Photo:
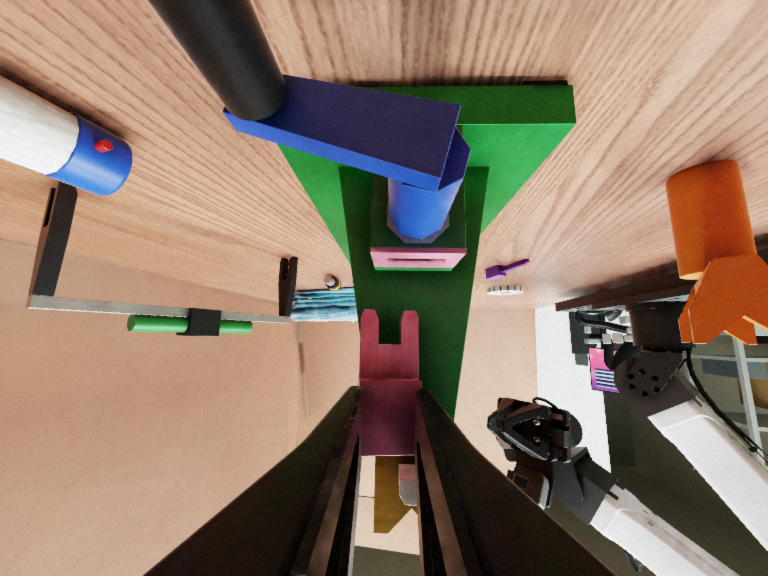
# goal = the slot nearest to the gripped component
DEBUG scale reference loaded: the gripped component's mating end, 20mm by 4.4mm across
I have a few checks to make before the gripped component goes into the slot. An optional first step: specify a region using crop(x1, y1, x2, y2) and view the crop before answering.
crop(290, 210, 580, 500)
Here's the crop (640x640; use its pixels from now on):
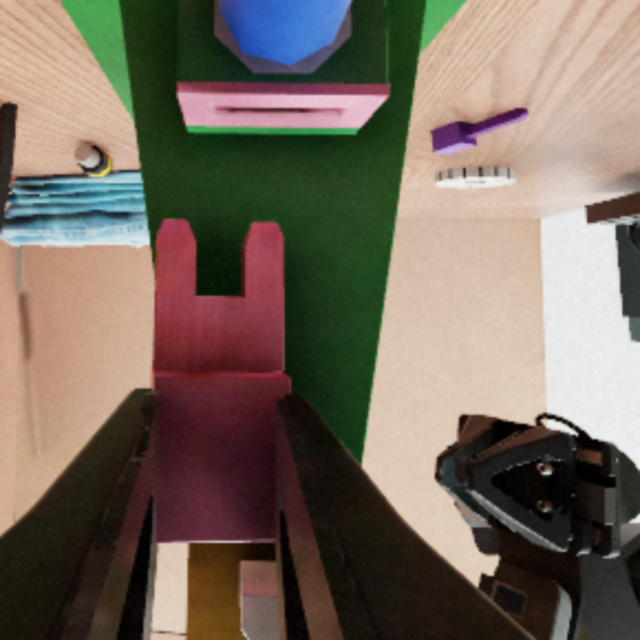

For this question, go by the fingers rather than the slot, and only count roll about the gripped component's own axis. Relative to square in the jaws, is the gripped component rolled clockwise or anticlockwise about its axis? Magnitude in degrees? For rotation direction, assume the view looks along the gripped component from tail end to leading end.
7° clockwise
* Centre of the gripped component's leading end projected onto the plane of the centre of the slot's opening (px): (221, 110)
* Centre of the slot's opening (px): (277, 112)

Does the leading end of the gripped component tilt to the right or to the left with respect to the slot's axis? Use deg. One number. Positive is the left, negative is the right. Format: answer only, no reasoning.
0

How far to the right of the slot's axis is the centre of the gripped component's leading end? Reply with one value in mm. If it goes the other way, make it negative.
-9.2
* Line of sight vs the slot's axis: 75°
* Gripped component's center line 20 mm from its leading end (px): (217, 350)

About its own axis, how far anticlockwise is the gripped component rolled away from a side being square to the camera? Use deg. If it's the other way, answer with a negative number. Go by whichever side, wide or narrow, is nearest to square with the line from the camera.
-7
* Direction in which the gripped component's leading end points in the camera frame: [0.02, -0.98, 0.17]

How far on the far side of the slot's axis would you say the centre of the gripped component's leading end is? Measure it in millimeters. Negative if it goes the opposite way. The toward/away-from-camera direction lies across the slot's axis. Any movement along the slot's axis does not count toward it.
-1.1

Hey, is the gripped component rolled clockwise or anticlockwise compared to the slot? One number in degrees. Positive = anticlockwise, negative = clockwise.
-8
